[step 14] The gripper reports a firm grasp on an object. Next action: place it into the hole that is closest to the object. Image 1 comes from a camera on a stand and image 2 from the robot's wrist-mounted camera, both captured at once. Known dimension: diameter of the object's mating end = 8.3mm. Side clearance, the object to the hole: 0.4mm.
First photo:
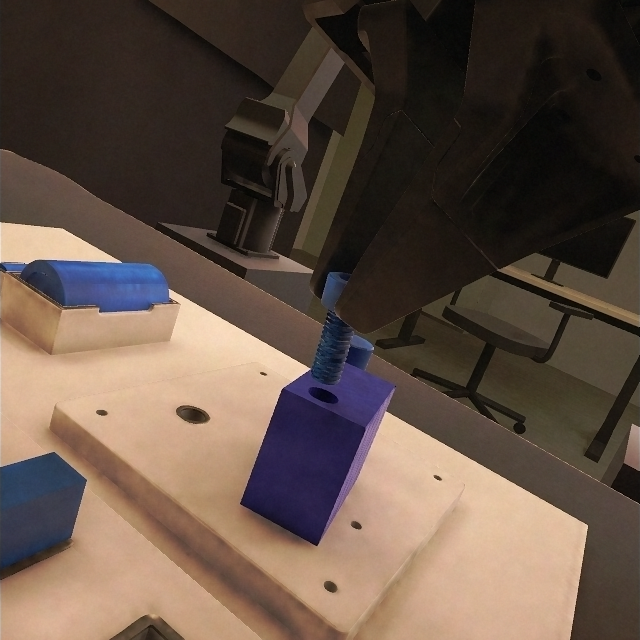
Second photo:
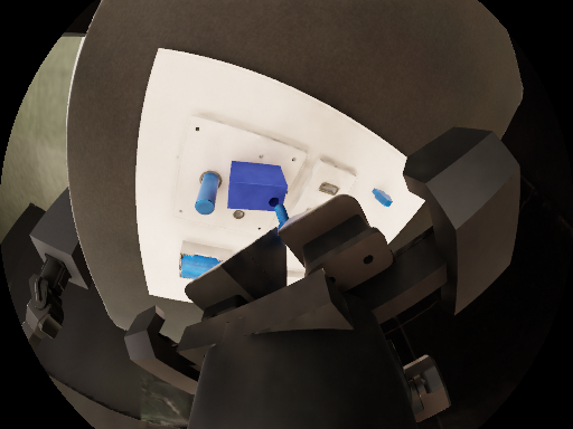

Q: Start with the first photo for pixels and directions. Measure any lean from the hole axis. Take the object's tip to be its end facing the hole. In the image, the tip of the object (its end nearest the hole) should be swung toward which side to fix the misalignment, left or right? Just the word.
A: left
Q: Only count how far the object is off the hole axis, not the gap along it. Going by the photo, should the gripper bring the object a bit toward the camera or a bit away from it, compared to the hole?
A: A bit away from the camera, 3 mm.
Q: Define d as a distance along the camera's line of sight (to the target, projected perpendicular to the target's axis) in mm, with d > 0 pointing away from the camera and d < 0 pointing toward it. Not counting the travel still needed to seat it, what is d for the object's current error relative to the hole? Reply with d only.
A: -3
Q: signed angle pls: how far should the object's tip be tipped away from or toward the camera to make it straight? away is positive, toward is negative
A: -4°
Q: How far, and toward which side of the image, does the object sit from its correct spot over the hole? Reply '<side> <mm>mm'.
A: left 1mm
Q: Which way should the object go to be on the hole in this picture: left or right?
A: right
